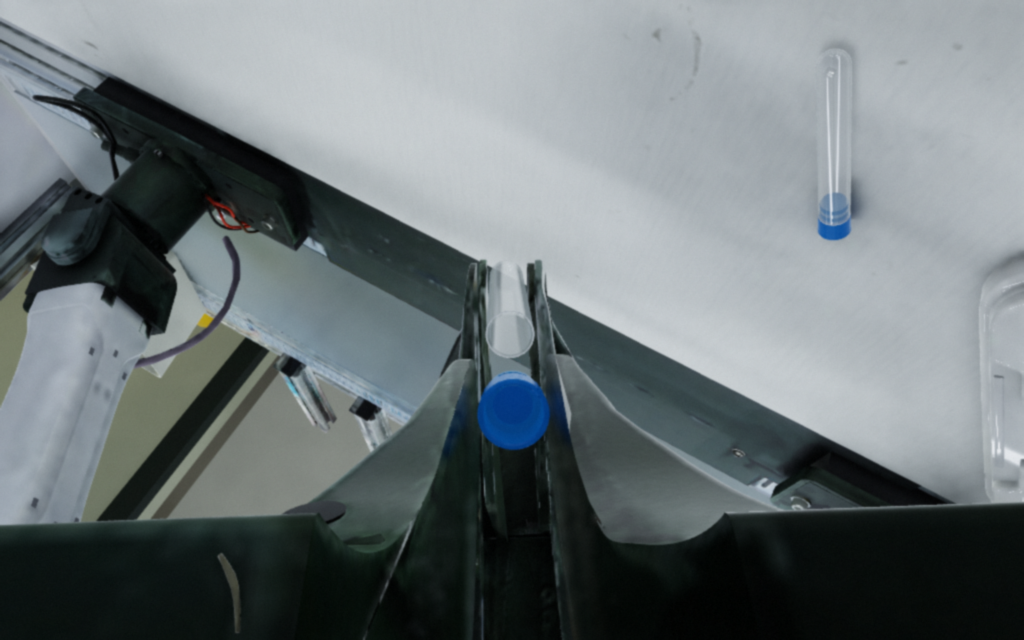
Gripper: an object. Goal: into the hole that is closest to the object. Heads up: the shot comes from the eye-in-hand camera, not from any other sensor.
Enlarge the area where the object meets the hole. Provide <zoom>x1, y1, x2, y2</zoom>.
<zoom>400, 280, 600, 480</zoom>
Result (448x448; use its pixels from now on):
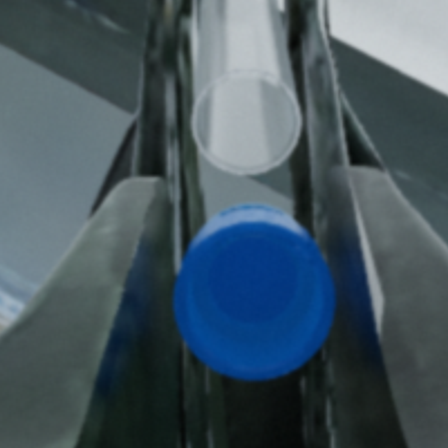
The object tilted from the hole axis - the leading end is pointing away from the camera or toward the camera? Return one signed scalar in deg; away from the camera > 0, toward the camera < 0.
9.8
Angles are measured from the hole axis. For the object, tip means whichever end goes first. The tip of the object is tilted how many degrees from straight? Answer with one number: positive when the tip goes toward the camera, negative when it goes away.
-9.8°
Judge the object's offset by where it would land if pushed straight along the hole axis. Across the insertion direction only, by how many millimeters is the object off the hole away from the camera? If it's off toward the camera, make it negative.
+2.8 mm
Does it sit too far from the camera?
Yes.
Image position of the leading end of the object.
[251, 260]
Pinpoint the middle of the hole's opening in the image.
[246, 122]
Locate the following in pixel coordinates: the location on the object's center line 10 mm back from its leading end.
[253, 284]
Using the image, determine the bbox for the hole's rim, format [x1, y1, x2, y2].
[195, 73, 297, 171]
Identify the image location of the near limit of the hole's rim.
[243, 72]
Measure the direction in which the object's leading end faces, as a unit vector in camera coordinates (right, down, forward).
[-0.01, -0.09, 1.00]
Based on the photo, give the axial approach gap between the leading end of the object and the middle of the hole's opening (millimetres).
35.2
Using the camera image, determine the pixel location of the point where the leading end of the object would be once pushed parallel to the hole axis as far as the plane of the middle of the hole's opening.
[245, 146]
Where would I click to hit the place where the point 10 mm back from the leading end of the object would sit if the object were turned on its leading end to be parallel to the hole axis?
[254, 303]
